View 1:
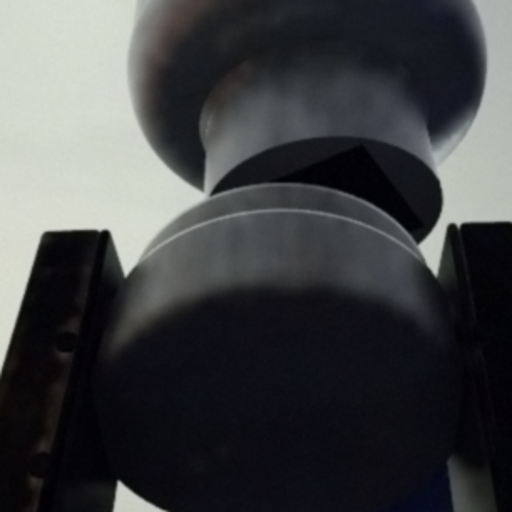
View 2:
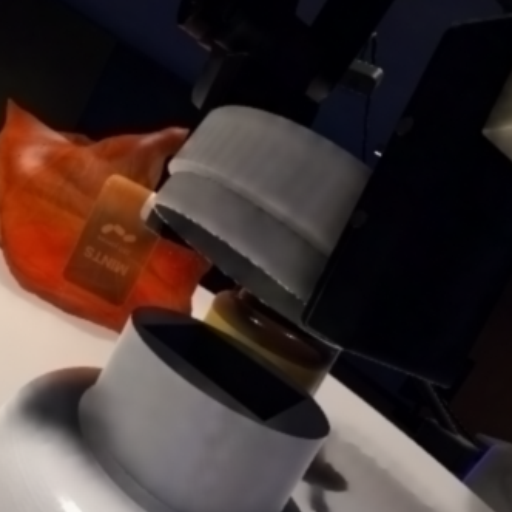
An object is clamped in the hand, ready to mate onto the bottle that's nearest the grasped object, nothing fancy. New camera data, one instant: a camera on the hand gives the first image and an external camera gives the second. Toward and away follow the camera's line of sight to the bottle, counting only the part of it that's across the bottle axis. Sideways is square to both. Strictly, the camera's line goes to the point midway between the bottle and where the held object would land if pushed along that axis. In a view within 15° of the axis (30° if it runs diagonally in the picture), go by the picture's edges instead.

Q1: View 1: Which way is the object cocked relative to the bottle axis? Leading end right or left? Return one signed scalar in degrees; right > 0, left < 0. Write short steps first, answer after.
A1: Leading end at (283, 304)
10 mm back along its center line: (281, 370)
If it were straight, that would be at (287, 384)
The difference has a component of 4.1 px left
At about 9.03 px/mm, that's 4.1 / 9.03 = 0.5 mm
Its tail end leans asin(0.5 / 10) = 3° that way, so its leading end points right
So: 3
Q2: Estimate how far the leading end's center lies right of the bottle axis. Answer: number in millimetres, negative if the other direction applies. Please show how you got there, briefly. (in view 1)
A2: Leading end at (283, 304), bottle at (325, 216)
Gap along the axis ≈ 12.3 mm
Pushed straight on, it lands at (278, 221)
Its miss has a component of 46.4 px left
Scale that way ≈ 7.52 px/mm
Offset = 46.4 / 7.52 = 6.2 mm
So: -6.2
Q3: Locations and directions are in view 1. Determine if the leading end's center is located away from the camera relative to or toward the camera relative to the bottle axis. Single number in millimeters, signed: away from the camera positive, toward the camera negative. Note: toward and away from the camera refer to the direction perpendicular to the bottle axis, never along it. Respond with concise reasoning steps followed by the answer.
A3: View 1: leading end at (283, 304), bottle at (325, 216)
View 2: leading end at (240, 273), bottle at (226, 361)
Let g be the gap along the axis, d the offset away from view 1's camera, and s the offset to the right in view 1
s ≈ -6.2 mm
In view 1 it looks 9.9 mm out along the axis: 0.81 g + 0.58 d + 0.02 s = 9.9
In view 2 it looks 12.9 mm out along the axis: 0.96 g - 0.2 d - 0.19 s = 12.9
Solving: g = 12.2 mm, d = 0.2 mm
So: 0.2
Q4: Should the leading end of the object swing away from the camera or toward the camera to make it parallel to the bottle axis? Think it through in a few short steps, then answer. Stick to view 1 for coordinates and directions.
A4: If it were straight, the object would be seen about 60° from end-on
It's seen about 45° from end-on
Its tail end leans 60 - 45 = 15° toward the camera, so its leading end points away from the camera
So: Toward
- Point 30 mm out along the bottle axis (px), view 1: (349, 448)
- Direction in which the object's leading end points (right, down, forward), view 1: [-0.06, -0.51, 0.86]
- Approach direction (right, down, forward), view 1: [-0.11, -0.71, 0.69]
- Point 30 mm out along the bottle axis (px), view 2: (327, 180)
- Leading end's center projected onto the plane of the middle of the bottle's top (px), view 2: (204, 339)
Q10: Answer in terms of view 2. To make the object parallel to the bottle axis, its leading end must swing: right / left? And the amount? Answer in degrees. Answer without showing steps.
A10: Right, 9°
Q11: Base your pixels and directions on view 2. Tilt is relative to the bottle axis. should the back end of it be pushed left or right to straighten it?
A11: left
